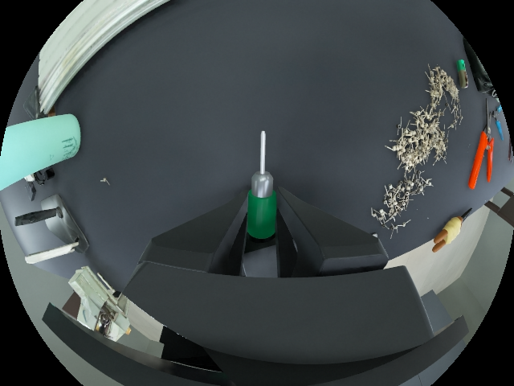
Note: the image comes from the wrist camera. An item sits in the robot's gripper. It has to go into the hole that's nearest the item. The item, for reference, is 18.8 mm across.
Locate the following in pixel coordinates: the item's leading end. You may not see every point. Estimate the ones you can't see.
(261, 230)
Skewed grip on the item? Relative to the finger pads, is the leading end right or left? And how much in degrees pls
Right, 1.7°
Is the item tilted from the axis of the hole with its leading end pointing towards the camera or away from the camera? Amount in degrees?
Away, 3.7°
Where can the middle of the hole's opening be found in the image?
(262, 233)
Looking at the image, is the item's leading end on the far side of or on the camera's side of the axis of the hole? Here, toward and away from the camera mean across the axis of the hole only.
Far side
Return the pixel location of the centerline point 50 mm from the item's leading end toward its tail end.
(262, 153)
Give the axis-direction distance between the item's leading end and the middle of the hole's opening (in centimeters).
0.1 cm
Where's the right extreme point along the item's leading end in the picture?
(275, 229)
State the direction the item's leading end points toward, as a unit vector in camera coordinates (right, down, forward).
[-0.01, 0.90, 0.43]
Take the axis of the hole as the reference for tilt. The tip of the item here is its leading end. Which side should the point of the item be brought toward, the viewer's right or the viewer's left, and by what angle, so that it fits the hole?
The viewer's right, 8.2°
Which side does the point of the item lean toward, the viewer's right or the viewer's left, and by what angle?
The viewer's left, 8.2°
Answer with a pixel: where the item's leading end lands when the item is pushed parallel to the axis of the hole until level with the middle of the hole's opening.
(261, 232)
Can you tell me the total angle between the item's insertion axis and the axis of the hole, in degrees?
8.9°
